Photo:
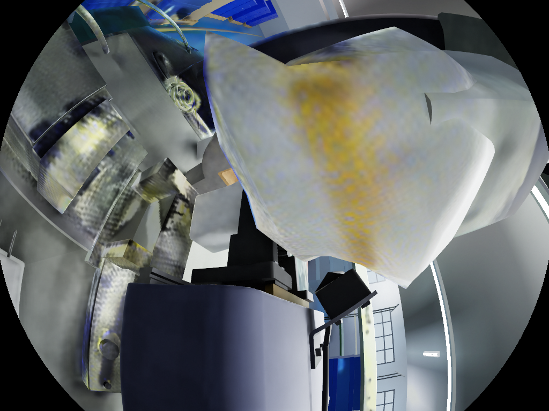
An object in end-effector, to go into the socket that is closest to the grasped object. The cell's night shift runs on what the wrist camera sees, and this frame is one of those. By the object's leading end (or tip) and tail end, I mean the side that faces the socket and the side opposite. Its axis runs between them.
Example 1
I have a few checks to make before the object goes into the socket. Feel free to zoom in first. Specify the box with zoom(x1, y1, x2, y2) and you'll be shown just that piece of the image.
zoom(160, 100, 320, 260)
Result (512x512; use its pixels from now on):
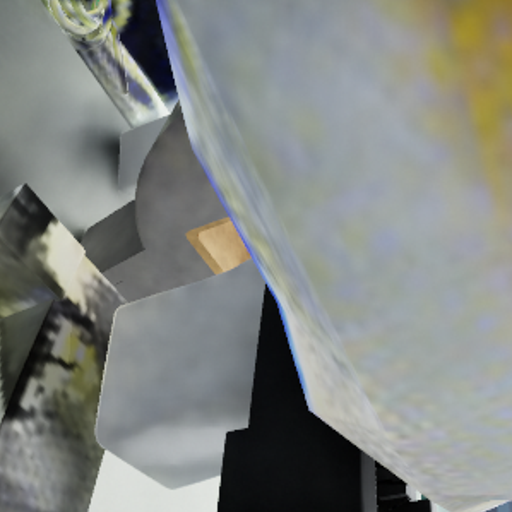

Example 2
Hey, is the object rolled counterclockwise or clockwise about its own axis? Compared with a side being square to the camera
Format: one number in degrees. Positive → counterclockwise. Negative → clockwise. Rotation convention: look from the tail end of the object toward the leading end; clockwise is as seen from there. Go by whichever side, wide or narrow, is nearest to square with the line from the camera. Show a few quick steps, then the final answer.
Across its leading end, its midline runs from (149, 336) to (361, 263)
Square to the camera, that would run from (128, 299) to (366, 305)
So it's rolled about 29° counterclockwise
Final answer: 29

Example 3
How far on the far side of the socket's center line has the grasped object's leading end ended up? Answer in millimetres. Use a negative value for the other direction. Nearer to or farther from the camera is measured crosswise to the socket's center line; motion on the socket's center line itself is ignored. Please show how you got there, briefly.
Leading end at (247, 301), socket at (312, 243)
Gap along the axis ≈ 30.6 mm
Pushed straight in, it lands at (266, 224)
Its miss has a component of 9.9 px towards the camera
Scale that way ≈ 2.5 px/mm
Offset = 9.9 / 2.5 = 4.0 mm
Final answer: -4.0

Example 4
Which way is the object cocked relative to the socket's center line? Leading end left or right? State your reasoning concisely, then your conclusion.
Leading end at (247, 301)
30 mm back along its center line: (245, 401)
If it were straight, that would be at (225, 399)
The difference has a component of 20.7 px right
At about 4.36 px/mm, that's 20.7 / 4.36 = 4.7 mm
Its tail end leans asin(4.7 / 30) = 9° that way, so its leading end points left
Final answer: Left

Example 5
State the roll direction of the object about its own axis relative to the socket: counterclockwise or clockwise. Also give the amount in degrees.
Clockwise, 3°

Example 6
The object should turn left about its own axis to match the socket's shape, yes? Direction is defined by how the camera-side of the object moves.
Yes

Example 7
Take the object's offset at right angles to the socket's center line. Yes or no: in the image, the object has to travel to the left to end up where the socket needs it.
No
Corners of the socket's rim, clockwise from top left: (194, 233), (392, 169), (432, 256), (249, 303)
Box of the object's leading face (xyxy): [115, 220, 381, 365]
